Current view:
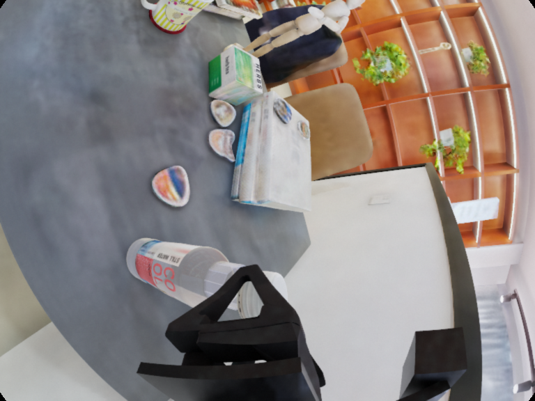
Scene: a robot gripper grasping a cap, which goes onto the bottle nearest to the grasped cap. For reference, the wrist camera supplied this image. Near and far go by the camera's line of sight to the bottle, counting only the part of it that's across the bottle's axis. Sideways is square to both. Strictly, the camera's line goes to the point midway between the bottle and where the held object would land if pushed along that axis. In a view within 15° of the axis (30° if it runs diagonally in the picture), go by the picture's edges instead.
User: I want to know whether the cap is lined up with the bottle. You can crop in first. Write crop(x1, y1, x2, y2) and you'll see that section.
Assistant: crop(180, 240, 290, 350)
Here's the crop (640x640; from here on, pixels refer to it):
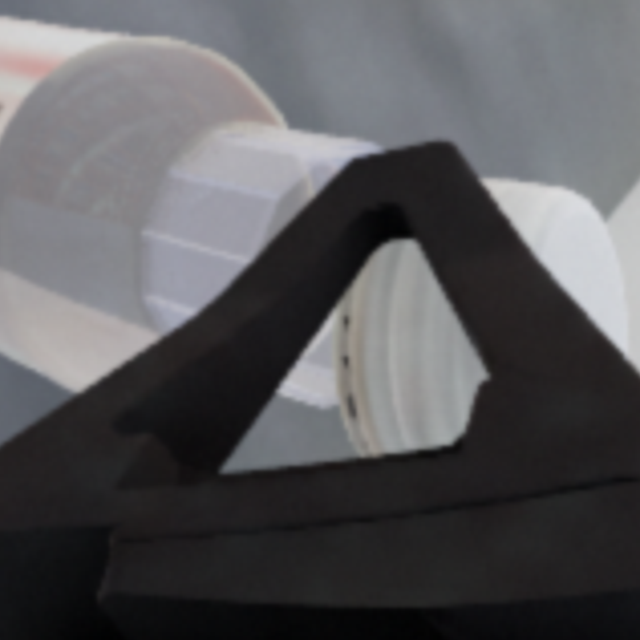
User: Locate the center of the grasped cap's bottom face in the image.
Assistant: x=405, y=339
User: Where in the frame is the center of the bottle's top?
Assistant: x=347, y=276
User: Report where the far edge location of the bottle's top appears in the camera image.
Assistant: x=433, y=299
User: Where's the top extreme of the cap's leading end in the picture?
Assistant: x=414, y=199
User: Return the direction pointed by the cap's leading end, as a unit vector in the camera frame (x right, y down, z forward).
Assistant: [-0.92, 0.16, 0.36]
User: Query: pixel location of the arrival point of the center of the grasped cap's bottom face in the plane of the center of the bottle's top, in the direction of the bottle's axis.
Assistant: x=374, y=330
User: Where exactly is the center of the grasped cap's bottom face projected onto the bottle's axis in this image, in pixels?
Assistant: x=379, y=283
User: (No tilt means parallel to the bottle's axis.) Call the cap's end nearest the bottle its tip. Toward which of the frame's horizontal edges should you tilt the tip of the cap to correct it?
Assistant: Toward the top edge
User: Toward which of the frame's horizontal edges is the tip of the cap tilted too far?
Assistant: Toward the bottom edge
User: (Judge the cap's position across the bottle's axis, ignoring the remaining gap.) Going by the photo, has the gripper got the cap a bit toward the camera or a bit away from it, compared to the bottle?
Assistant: A bit away from the camera, 7.7 mm.
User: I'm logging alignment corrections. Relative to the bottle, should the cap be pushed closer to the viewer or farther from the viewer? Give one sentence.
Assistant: It should be pushed closer to the viewer.
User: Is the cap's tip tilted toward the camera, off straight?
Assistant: Yes.
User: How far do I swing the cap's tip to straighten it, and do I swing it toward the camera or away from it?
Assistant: 13°, away from the camera
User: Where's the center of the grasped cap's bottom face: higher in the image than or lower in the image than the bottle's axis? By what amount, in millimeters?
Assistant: Lower, 6.3 mm
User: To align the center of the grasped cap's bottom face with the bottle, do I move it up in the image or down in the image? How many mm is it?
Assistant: Up, 6.3 mm
